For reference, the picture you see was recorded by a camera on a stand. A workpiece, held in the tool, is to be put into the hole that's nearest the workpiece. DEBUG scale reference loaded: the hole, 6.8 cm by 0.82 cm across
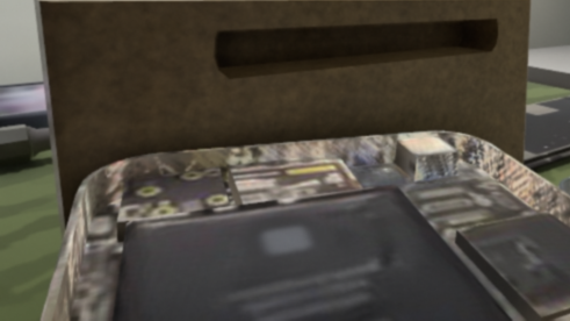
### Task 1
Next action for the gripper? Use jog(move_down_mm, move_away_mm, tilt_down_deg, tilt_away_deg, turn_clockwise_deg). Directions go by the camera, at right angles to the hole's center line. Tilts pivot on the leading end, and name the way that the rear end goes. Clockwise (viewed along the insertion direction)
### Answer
jog(-24.8, 11.6, -10, 9, -3)
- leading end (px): (310, 154)
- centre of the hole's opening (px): (385, 43)
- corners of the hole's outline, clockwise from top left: (212, 31), (498, 18), (497, 51), (215, 80)
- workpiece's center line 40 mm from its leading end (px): (402, 292)
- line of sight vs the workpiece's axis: 27.8°
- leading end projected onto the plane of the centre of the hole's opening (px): (295, 146)
